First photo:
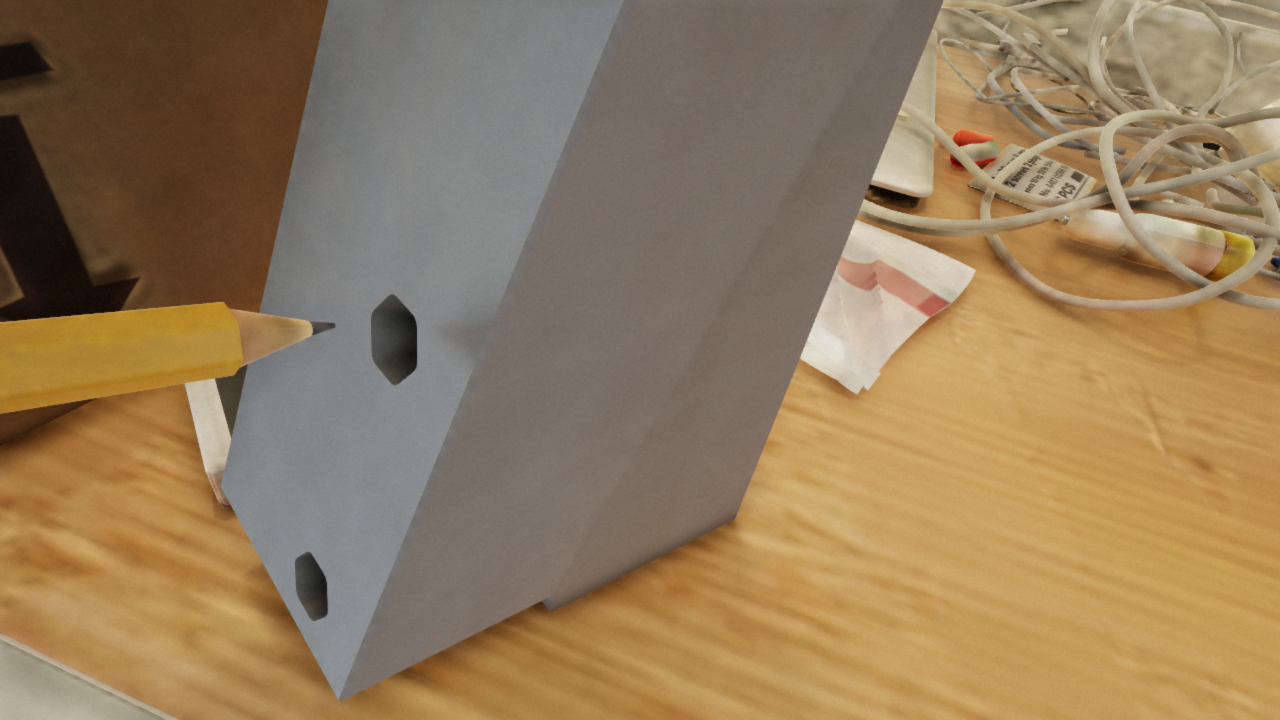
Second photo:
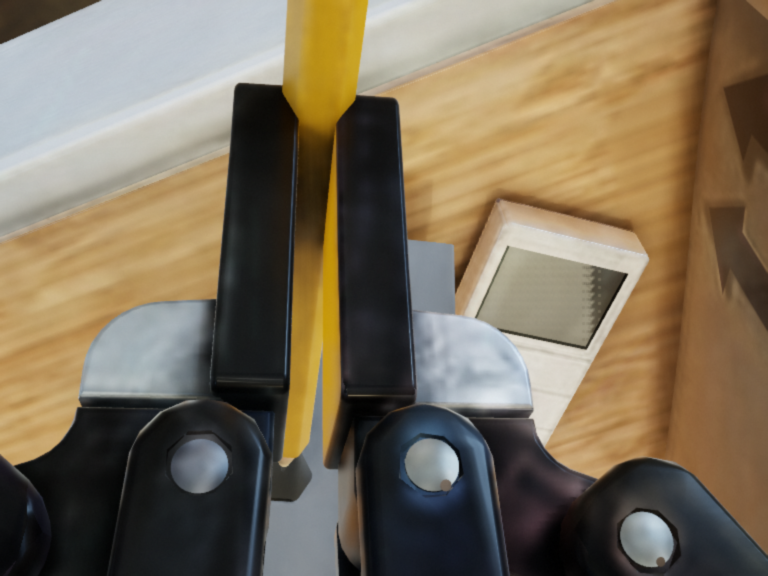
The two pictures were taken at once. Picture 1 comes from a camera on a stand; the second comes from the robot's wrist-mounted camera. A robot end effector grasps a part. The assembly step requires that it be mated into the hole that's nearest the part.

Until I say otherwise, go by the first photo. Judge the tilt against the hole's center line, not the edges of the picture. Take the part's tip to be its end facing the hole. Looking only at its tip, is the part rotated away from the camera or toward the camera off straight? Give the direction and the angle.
Toward the camera, 2.6°
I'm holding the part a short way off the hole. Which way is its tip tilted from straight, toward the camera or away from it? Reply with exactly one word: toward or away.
toward
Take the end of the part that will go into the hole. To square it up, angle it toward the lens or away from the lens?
Away from the lens
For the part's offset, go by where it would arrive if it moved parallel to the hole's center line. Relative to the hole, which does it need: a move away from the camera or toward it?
away
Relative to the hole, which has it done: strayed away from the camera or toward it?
toward
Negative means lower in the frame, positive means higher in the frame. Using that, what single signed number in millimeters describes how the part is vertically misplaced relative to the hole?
+2.4 mm
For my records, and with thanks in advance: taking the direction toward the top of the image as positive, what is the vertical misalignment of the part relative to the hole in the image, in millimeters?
+2.4 mm
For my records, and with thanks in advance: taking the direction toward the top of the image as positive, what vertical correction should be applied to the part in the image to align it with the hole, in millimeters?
-2.4 mm
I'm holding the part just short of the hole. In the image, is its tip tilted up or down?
Up
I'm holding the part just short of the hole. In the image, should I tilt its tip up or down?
Down
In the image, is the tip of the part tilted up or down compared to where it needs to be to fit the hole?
up
